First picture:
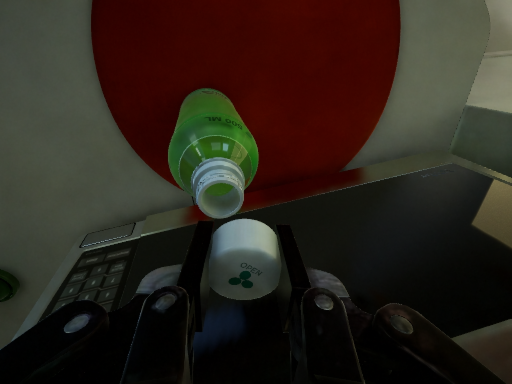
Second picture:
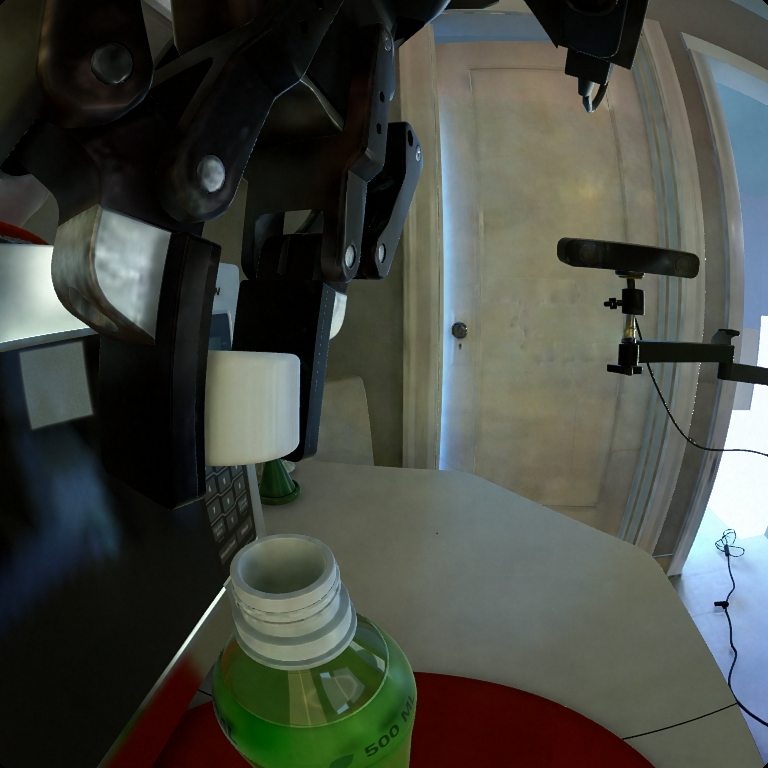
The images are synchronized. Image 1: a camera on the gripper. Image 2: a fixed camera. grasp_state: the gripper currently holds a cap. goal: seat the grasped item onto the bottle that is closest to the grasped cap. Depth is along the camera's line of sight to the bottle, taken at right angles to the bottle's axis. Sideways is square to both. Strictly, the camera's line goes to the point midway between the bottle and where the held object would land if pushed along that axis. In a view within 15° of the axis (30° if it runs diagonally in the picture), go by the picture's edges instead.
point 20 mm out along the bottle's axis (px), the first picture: (224, 222)
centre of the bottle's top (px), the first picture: (221, 200)
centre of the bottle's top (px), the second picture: (281, 562)
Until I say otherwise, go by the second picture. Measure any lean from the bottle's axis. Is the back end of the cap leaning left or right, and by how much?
Right, 6.7°
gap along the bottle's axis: 32 mm
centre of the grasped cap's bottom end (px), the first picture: (244, 244)
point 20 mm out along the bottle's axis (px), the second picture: (268, 488)
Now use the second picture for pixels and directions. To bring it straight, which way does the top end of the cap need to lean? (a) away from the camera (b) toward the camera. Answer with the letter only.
b
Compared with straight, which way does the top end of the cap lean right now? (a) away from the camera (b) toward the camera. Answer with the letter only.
a
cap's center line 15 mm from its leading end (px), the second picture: (220, 365)
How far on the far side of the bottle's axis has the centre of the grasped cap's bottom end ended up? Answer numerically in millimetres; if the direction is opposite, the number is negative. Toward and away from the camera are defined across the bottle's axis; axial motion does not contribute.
-3
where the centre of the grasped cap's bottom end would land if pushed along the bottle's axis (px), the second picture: (248, 576)
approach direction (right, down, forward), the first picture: [-0.20, -0.50, 0.84]
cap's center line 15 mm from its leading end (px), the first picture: (244, 271)
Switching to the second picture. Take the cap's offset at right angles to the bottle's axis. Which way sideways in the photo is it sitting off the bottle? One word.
left
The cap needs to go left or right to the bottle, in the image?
Right
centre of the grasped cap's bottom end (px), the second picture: (220, 445)
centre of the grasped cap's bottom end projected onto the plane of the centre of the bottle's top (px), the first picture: (235, 205)
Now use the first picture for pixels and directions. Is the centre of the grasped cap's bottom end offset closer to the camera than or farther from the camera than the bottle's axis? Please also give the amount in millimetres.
farther, 5 mm
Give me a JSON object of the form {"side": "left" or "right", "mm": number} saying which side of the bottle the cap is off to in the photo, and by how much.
{"side": "right", "mm": 7}
